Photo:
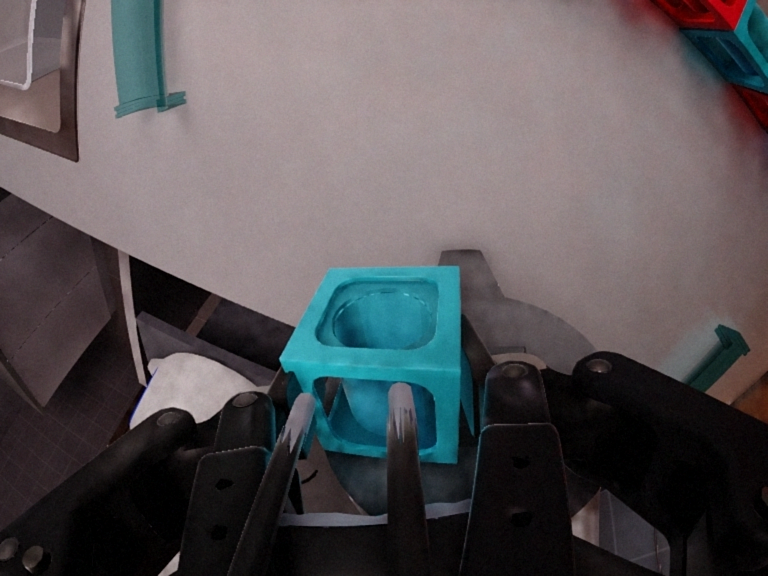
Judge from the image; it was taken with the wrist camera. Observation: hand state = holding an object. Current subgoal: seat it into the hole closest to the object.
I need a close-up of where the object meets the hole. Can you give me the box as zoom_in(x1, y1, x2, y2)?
zoom_in(150, 100, 590, 540)
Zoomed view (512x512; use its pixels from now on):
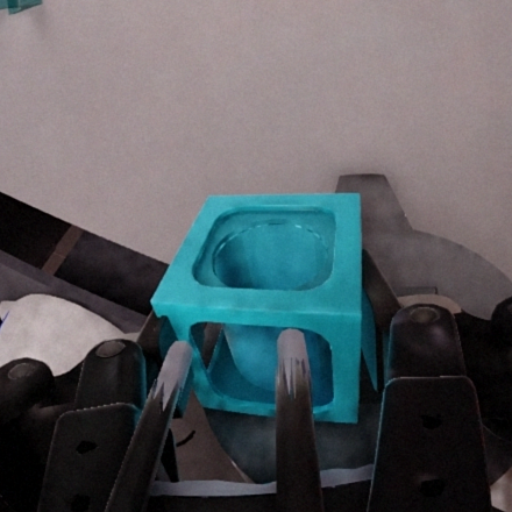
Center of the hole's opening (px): [378, 339]
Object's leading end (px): [288, 355]
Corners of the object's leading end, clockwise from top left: [236, 301], [361, 303], [357, 423], [200, 411]
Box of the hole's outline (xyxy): [301, 283, 458, 405]
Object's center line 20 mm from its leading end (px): [280, 312]
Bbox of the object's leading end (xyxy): [200, 301, 361, 423]
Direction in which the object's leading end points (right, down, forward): [0.14, 0.83, 0.54]
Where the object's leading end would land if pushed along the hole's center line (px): [288, 360]
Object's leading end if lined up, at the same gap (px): [378, 334]
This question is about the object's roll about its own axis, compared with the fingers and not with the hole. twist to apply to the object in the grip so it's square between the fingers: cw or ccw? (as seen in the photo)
ccw
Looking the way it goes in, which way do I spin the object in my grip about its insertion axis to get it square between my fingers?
Counterclockwise
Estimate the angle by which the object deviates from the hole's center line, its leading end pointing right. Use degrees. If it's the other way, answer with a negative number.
+1
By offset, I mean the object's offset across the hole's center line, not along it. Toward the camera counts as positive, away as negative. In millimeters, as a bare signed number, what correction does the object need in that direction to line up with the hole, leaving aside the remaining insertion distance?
-7.0
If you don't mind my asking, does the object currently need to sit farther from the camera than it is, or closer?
farther
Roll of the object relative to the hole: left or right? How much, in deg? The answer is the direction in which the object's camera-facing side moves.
3° left
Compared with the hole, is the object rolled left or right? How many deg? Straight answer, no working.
3° left
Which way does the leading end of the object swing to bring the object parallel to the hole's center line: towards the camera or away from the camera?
Away
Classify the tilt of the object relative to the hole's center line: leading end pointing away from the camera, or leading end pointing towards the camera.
Towards
